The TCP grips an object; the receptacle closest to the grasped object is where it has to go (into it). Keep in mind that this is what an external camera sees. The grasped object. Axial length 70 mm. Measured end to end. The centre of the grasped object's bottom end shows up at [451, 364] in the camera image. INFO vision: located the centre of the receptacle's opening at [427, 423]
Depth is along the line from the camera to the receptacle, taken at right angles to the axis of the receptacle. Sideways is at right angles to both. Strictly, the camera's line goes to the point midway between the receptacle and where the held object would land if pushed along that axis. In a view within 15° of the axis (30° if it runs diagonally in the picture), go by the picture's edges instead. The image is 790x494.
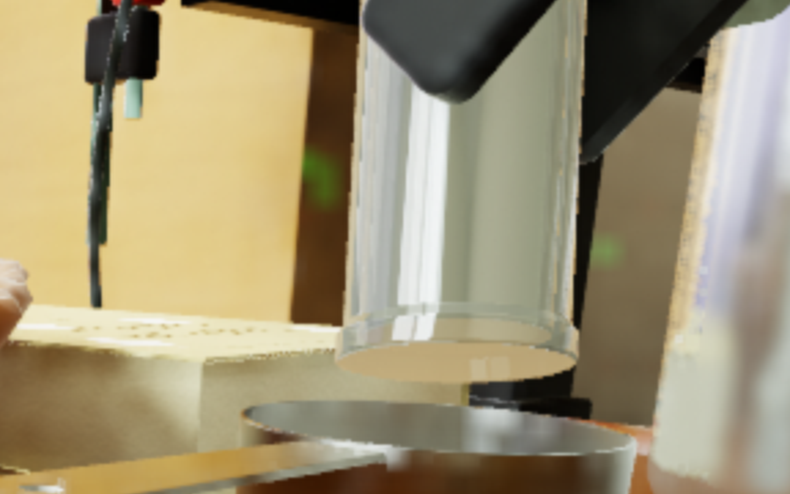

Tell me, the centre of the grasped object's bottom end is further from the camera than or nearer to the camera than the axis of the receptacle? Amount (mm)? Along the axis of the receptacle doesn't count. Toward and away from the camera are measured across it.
Unclear from this view: somewhere between 5.0 mm nearer and 9.0 mm further. A closer look or another angle would help.
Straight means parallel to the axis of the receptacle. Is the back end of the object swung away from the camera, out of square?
Yes
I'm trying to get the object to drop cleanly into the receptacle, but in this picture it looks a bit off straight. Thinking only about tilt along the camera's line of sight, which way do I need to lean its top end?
Toward the camera
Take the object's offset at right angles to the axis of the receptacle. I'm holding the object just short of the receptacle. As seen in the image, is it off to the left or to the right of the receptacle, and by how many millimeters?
To the right, 2.4 mm
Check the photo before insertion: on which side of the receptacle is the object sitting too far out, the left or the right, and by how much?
The right, 2.4 mm
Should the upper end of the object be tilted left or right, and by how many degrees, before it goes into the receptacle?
Right, 3 degrees
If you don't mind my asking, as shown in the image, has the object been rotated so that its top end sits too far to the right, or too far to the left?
Its top end sits 3° too far to the left.
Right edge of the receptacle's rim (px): [629, 438]
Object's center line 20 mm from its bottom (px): [458, 230]
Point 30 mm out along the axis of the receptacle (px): [450, 213]
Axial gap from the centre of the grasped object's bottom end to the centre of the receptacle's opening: 8.7 mm
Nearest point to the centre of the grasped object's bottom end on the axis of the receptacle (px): [434, 364]
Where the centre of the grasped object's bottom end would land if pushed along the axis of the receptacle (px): [445, 422]
